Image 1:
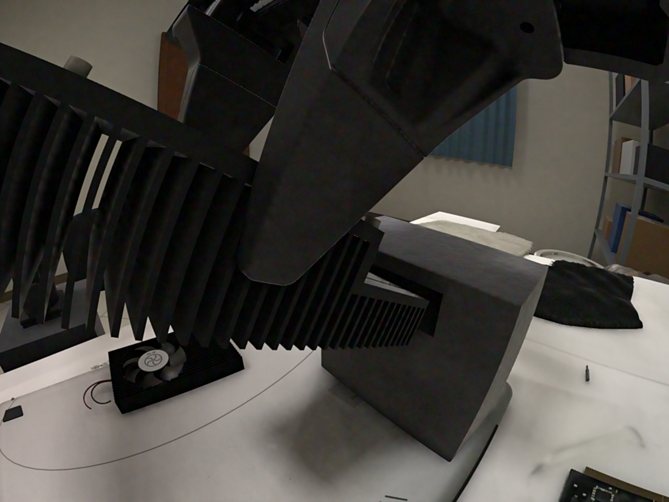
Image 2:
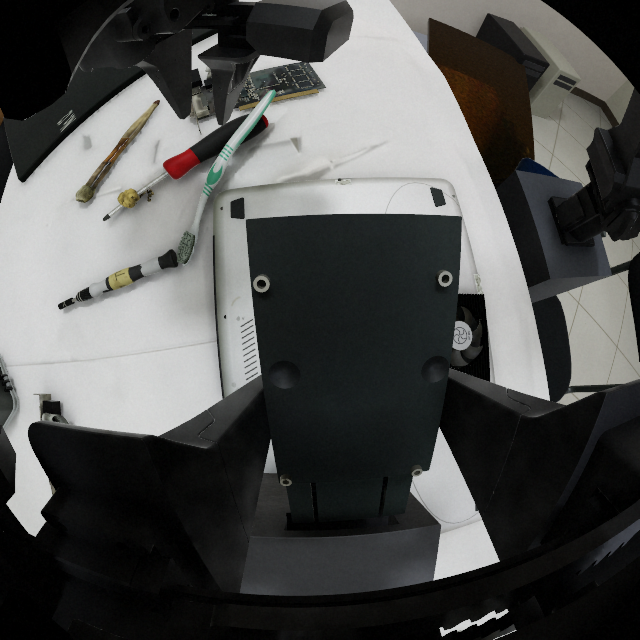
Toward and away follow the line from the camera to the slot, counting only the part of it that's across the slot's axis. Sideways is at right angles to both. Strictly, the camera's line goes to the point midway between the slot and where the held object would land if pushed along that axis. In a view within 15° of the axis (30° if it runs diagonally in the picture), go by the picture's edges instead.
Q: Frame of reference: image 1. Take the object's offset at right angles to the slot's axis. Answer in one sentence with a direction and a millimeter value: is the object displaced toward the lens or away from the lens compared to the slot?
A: It is displaced 3 mm away from the lens.
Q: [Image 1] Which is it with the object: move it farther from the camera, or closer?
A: Move it closer to the camera, 3 mm.
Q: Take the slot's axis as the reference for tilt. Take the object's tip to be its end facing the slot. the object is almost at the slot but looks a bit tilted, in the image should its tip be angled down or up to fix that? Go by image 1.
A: its tip should be angled up.
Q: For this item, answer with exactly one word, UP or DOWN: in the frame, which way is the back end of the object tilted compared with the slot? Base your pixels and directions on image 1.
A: UP
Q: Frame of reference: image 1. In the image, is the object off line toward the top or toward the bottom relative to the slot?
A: Toward the top
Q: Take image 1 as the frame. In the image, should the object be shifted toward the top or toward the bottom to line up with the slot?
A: Toward the bottom
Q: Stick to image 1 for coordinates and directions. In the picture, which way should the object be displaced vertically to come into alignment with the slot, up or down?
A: Down
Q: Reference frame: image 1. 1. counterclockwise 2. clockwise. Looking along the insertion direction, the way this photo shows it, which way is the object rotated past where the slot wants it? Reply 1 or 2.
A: 2
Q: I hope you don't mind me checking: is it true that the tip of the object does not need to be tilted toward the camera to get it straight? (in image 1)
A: No
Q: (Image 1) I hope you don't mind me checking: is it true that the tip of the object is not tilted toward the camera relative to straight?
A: Yes
